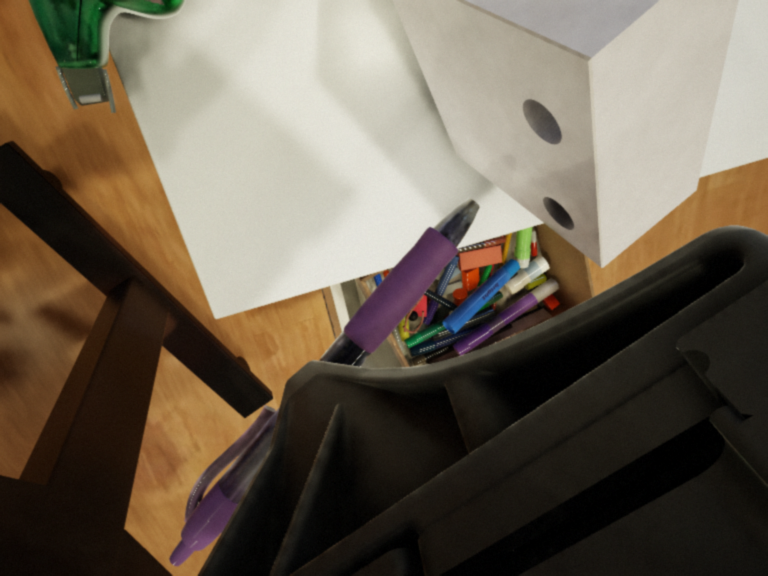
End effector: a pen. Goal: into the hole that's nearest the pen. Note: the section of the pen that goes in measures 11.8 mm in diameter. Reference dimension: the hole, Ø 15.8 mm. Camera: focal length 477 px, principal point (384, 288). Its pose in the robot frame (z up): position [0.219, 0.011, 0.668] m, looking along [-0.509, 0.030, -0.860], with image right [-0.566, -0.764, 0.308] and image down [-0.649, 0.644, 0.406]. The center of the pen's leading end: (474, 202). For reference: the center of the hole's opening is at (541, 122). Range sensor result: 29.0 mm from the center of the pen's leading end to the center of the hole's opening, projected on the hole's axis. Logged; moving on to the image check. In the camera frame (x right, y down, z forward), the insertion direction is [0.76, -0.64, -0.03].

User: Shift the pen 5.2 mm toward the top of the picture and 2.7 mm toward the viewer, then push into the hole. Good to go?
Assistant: No. Tilt the pen's back end 10° toward the top of the picture, pivoting on its leading end. Then make that move, and slide it straight in.
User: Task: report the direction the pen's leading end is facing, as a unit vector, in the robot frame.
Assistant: [0.16, -0.98, -0.08]
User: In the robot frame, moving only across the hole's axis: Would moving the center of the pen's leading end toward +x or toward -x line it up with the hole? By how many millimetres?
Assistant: 5.9 mm +x
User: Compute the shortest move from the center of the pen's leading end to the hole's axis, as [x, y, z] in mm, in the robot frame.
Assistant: [5.9, 0.0, -0.2]
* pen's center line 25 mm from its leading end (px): (420, 267)
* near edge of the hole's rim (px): (551, 113)
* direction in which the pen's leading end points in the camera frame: [0.64, -0.77, -0.04]
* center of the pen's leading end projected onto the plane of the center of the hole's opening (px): (549, 138)
